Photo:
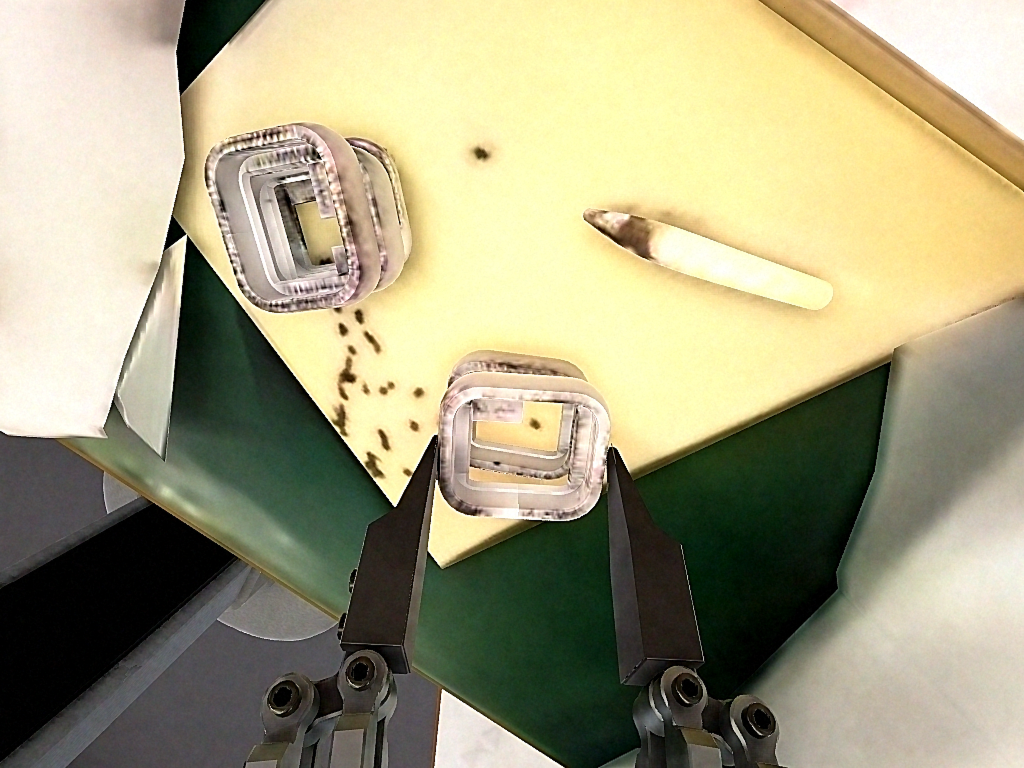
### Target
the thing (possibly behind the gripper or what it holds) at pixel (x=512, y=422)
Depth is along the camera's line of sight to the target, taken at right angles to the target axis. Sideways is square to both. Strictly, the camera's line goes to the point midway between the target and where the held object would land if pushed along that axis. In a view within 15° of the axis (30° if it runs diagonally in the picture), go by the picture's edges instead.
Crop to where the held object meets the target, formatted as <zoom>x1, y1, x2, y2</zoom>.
<zoom>430, 280, 710, 560</zoom>
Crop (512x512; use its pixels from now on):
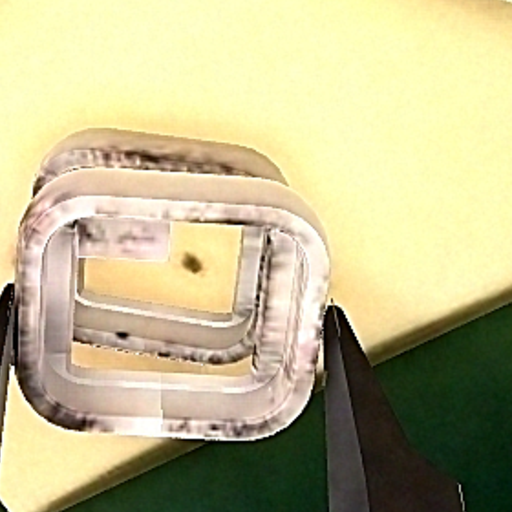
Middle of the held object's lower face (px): (167, 292)
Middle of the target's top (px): (151, 260)
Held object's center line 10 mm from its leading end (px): (170, 319)
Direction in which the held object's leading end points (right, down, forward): [-0.02, -0.31, 0.95]
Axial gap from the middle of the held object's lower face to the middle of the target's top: 17.6 mm
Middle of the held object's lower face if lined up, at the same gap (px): (130, 302)
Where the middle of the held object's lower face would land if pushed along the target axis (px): (185, 250)
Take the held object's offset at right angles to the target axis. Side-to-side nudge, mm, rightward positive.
-5.0 mm
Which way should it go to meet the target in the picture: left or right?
Left
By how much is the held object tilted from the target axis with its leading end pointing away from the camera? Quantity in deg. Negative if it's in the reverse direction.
7
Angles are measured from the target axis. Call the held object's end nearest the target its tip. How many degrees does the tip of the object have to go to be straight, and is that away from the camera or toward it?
7°, toward the camera
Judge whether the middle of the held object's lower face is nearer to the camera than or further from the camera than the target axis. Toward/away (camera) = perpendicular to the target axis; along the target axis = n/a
Nearer
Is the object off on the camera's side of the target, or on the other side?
the camera's side
